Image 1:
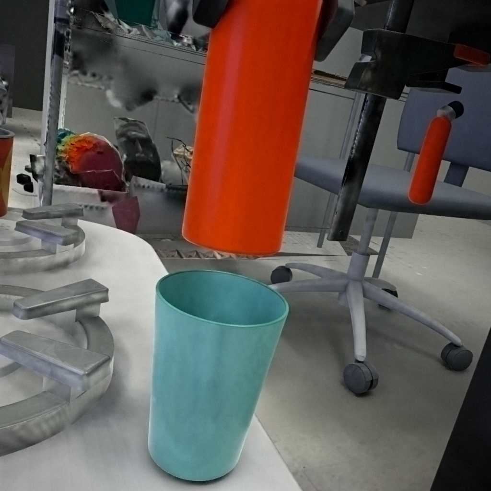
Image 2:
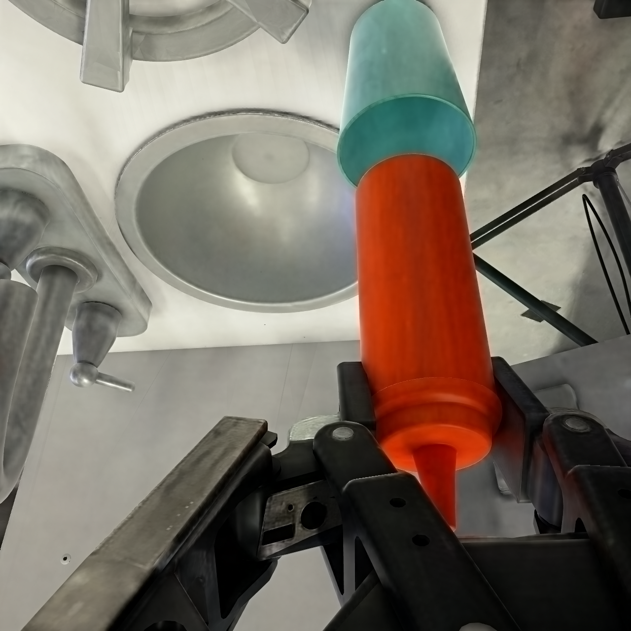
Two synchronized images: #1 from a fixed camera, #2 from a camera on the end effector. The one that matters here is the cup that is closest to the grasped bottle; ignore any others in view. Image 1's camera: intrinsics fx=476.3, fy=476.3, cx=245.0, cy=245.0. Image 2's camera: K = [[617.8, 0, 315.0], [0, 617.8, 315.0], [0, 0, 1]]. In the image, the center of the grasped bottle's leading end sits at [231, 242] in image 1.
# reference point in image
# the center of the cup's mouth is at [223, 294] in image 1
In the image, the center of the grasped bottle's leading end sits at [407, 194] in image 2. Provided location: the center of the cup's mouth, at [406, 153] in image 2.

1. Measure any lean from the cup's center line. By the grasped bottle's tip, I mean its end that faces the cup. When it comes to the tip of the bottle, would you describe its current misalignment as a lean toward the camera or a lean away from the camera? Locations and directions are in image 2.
Away

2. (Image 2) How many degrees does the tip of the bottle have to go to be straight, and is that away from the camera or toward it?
4°, toward the camera

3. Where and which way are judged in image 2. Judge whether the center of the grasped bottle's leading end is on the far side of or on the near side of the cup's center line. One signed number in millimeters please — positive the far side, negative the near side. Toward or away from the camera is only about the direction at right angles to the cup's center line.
0

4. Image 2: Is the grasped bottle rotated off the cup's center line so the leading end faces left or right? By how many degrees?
0°

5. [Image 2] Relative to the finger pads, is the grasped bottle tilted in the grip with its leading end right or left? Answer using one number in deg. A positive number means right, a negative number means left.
3

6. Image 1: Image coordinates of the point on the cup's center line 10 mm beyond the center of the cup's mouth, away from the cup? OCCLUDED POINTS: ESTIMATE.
[228, 268]

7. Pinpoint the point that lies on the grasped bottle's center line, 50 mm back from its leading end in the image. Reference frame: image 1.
[254, 95]

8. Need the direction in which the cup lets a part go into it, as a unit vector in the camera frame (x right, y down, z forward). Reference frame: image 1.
[-0.19, 0.94, 0.28]

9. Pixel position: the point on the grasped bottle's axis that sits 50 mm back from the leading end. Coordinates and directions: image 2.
[419, 312]

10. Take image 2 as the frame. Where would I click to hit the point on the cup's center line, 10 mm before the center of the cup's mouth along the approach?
[407, 173]

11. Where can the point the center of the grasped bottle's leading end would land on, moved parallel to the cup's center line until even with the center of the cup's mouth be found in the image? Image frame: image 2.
[403, 153]

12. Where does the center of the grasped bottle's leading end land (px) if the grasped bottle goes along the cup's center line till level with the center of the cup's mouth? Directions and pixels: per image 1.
[221, 294]

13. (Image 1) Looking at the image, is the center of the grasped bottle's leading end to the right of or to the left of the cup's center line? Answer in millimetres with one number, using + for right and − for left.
-1

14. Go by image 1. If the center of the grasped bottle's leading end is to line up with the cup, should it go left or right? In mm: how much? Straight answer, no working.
right, 1 mm
